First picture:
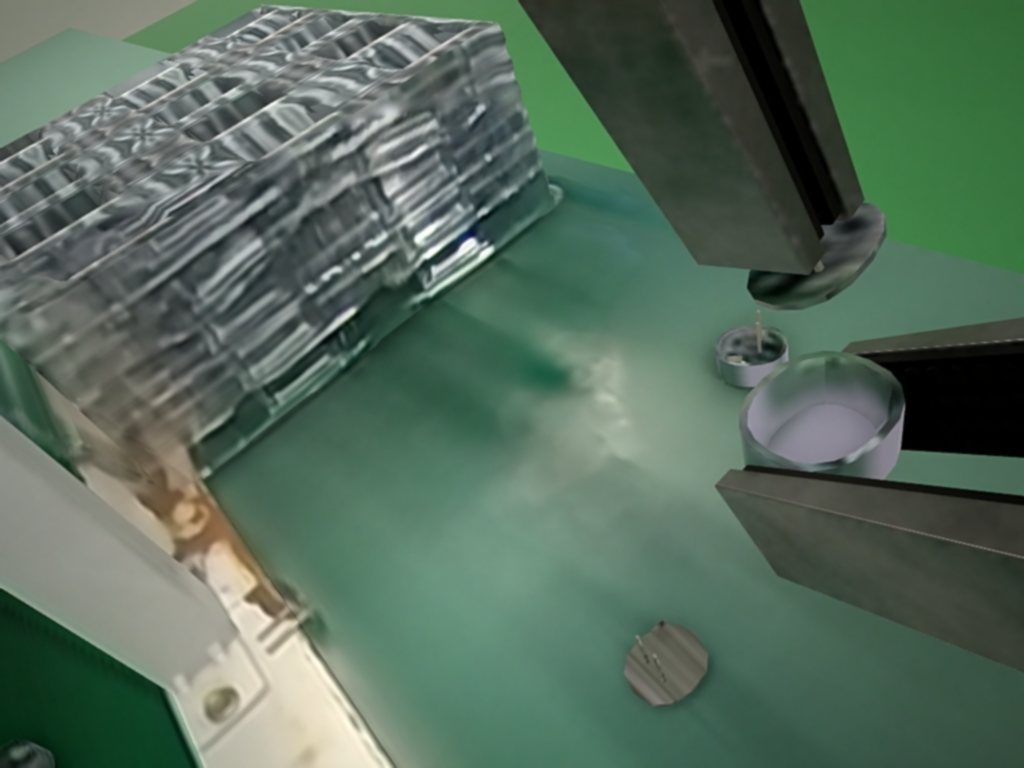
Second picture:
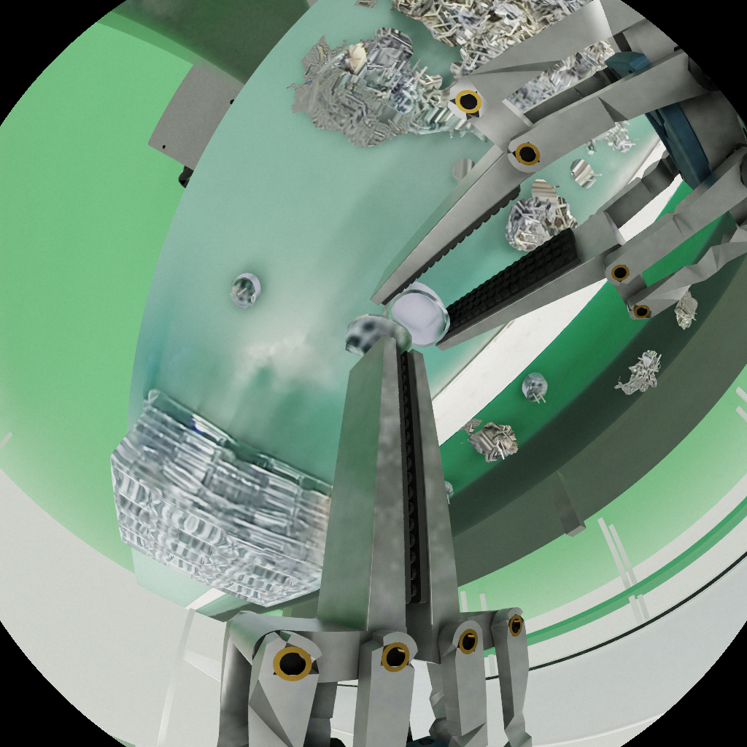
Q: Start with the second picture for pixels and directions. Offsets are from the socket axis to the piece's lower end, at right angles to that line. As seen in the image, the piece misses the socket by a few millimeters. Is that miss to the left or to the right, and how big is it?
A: To the left, 16.0 mm

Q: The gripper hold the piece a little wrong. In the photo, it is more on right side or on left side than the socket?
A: Left side

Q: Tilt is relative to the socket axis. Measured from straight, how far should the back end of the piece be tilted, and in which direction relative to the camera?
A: 18°, toward the camera

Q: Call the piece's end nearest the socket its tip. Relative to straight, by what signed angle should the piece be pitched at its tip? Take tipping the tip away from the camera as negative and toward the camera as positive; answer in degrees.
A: -18°

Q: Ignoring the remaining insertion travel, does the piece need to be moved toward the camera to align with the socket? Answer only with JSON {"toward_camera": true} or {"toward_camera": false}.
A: {"toward_camera": false}

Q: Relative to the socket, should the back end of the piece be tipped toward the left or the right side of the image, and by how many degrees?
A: Toward the right side, 3 degrees

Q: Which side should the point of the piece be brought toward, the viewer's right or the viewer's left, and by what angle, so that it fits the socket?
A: The viewer's left, 3°

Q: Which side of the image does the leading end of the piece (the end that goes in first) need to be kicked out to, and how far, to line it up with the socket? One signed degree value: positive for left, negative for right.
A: 3°
